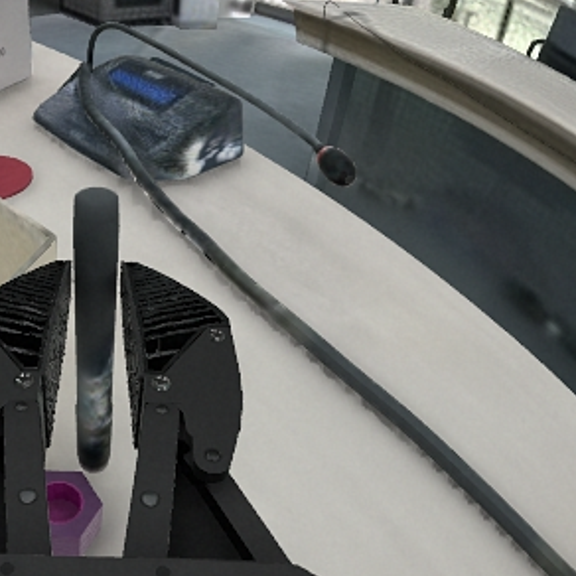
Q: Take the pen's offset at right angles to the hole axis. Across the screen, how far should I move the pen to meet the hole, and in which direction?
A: 16.4 mm to the left
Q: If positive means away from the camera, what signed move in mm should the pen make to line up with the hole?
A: -19.6 mm
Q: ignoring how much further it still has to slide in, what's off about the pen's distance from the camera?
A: it's too far
